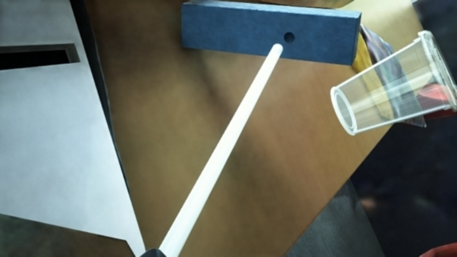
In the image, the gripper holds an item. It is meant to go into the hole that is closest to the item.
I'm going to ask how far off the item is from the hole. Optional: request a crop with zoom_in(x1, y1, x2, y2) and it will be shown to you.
zoom_in(220, 0, 320, 100)
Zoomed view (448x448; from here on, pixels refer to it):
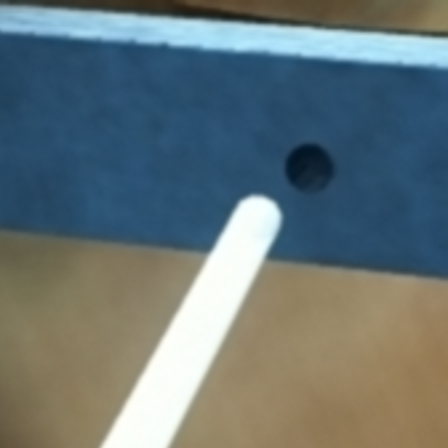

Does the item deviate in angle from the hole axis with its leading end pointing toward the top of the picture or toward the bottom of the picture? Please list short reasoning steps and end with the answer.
Leading end at (257, 218)
50 mm back along its center line: (162, 396)
If it were straight, that would be at (137, 326)
The difference has a component of 68.8 px toward the bottom of the picture
At about 9.23 px/mm, that's 68.8 / 9.23 = 7.5 mm
Its tail end leans asin(7.5 / 50) = 9° that way, so its leading end points toward the top of the picture
So: up

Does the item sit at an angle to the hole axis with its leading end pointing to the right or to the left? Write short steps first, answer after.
Leading end at (257, 218)
50 mm back along its center line: (162, 396)
If it were straight, that would be at (137, 326)
The difference has a component of 25.1 px to the right
At about 9.26 px/mm, that's 25.1 / 9.26 = 2.7 mm
Its tail end leans asin(2.7 / 50) = 3° that way, so its leading end points to the left
So: left

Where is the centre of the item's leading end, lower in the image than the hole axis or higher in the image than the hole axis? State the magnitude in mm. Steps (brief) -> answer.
Leading end at (257, 218), hole at (309, 168)
Gap along the axis ≈ 28.2 mm
Pushed straight in, it lands at (309, 172)
Its miss has a component of 3.5 px toward the bottom of the picture
Scale that way ≈ 7.35 px/mm
Offset = 3.5 / 7.35 = 0.5 mm
So: 0.5 mm lower

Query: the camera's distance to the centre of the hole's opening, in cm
29.2 cm
